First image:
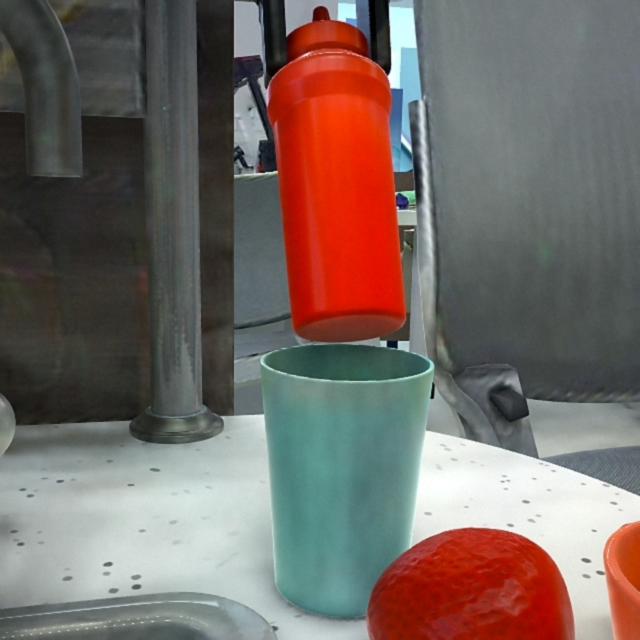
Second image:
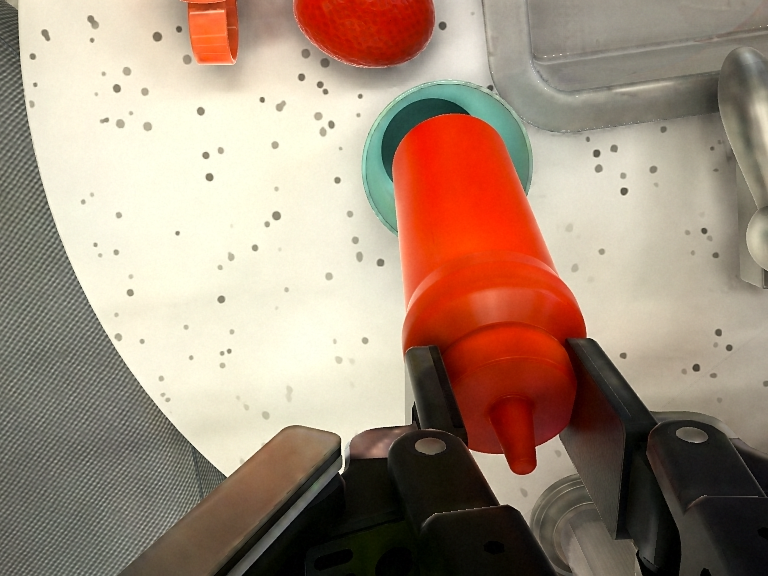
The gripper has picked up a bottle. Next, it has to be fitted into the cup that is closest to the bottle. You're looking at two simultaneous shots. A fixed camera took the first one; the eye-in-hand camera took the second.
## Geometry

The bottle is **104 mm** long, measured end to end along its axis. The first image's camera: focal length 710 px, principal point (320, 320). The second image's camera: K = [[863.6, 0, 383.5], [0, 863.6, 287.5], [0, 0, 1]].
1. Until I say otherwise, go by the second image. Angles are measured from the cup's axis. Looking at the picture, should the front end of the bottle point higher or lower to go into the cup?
lower
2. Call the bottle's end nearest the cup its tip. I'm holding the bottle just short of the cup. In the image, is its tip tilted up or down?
Up
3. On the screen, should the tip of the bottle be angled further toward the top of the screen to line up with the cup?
No
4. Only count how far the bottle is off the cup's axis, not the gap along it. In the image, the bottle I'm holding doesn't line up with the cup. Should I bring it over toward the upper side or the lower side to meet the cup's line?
lower
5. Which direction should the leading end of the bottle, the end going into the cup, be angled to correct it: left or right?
right
